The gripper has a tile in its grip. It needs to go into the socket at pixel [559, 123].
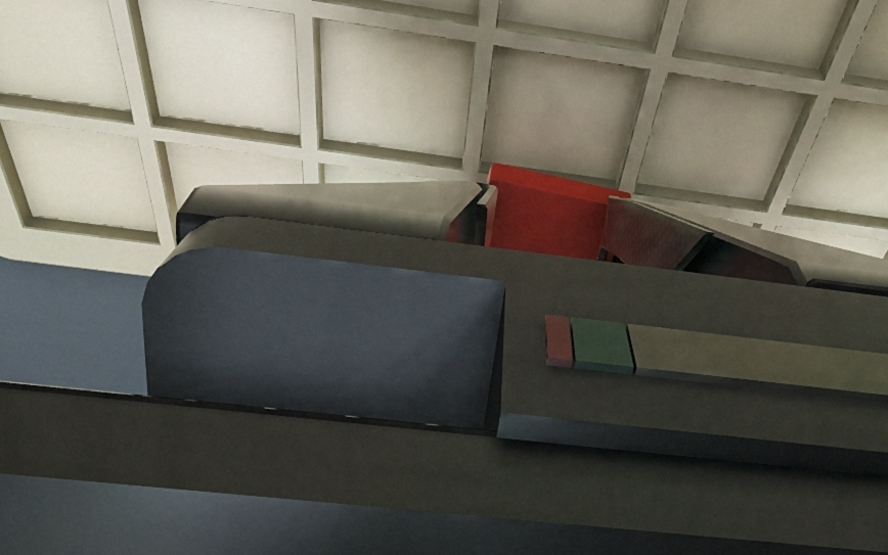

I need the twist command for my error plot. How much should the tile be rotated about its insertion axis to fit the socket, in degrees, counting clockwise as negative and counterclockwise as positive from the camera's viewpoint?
6°
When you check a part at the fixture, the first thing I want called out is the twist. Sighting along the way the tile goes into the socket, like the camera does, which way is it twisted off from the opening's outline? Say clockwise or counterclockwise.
clockwise
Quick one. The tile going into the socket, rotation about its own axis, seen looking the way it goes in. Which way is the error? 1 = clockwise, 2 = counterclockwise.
1
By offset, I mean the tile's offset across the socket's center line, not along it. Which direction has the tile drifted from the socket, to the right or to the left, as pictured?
It has drifted to the left.
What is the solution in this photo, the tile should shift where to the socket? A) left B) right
B
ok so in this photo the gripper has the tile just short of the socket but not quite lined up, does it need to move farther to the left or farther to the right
farther to the right
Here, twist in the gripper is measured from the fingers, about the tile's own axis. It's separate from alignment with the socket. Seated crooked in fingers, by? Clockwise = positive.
+6°
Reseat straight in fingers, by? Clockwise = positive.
-6°
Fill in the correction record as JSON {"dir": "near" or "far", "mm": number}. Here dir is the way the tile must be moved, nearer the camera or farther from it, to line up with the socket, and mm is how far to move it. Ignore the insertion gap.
{"dir": "near", "mm": 16.6}
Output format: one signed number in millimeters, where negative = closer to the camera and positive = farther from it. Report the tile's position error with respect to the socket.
16.6
